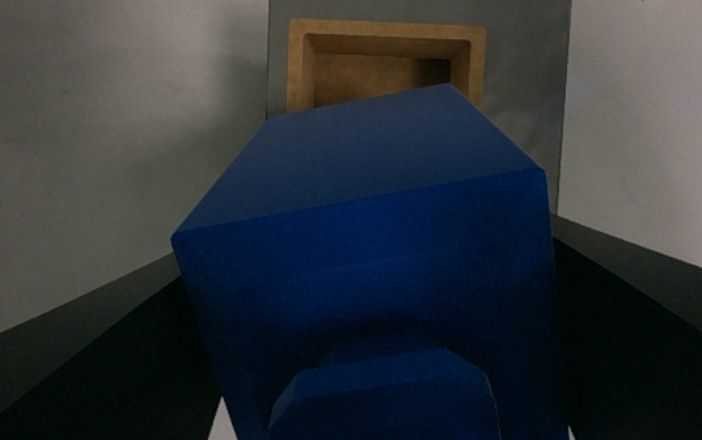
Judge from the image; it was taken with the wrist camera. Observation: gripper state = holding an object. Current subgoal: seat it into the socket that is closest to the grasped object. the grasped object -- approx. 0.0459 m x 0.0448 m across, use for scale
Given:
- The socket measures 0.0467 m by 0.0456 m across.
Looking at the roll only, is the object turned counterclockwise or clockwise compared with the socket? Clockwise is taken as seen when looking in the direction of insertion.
Counterclockwise
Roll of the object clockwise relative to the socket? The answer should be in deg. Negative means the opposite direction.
-13
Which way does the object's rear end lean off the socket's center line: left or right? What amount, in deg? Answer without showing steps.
0°
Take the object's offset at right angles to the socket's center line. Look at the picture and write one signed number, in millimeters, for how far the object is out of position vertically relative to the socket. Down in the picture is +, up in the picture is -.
+18 mm
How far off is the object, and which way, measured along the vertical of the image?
18 mm toward the bottom
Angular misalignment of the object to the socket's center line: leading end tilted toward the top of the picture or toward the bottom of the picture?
Up
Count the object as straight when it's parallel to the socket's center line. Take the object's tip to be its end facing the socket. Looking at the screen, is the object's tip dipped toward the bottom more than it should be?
No
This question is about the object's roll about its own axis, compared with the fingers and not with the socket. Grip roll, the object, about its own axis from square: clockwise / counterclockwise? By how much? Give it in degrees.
7° counterclockwise
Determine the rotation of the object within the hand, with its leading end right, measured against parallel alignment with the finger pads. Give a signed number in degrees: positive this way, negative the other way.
-1
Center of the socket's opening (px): (383, 119)
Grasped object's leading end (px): (374, 185)
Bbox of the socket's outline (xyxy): [297, 32, 471, 203]
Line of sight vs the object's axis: 19°
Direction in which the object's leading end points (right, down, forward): [0.00, -0.32, 0.95]
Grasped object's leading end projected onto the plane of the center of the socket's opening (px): (374, 181)
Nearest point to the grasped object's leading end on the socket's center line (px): (385, 116)
